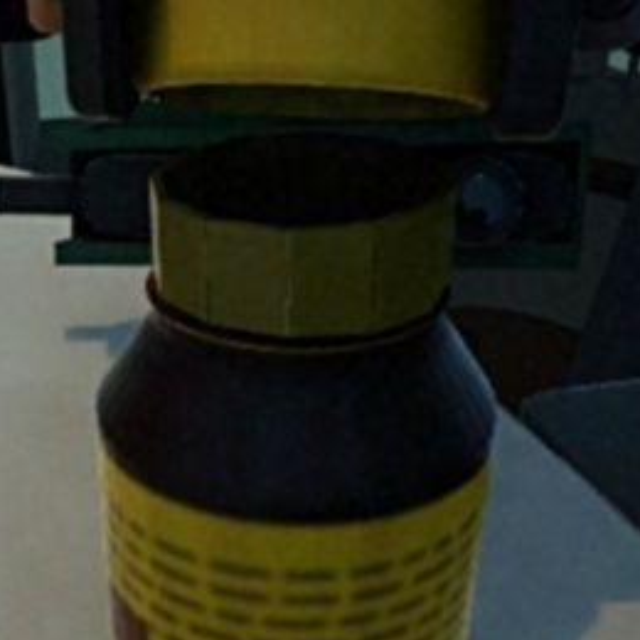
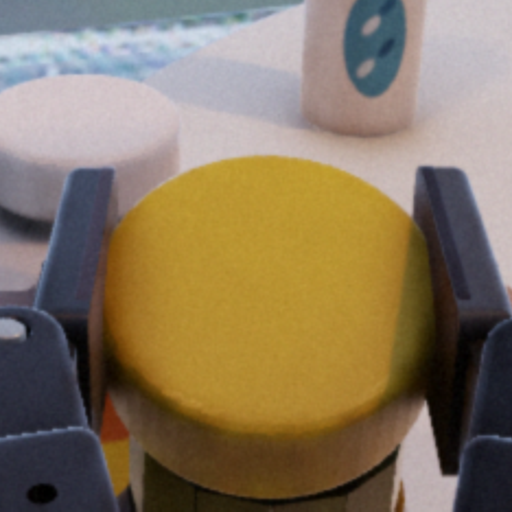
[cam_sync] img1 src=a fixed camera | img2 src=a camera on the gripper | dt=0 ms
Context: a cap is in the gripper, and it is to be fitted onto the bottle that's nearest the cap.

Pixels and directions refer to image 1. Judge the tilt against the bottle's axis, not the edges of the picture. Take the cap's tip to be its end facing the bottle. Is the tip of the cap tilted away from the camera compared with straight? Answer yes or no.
no
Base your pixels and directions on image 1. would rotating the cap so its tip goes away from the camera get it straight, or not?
yes
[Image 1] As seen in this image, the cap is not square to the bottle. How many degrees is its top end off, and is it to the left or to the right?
2 degrees, to the right
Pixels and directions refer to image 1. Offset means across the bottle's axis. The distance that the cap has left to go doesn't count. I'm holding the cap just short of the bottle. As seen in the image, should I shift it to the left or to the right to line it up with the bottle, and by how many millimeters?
To the left, 0.7 mm
